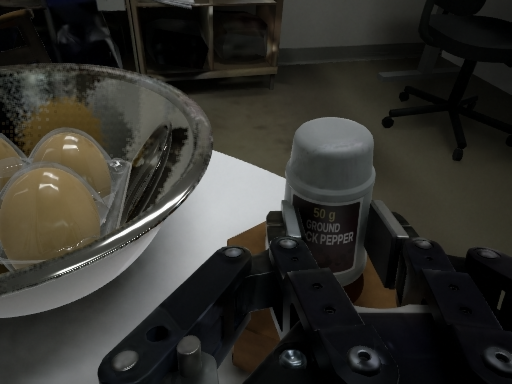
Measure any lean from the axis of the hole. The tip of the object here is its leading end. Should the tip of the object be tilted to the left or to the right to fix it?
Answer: The tip should be tilted to the left.
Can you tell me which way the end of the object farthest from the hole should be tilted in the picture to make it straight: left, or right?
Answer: Right
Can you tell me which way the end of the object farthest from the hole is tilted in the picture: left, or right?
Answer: Left
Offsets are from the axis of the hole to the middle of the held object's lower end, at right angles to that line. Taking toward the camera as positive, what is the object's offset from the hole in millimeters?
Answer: -7 mm
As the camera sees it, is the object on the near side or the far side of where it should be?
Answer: the far side
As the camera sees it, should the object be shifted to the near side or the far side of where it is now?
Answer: the near side
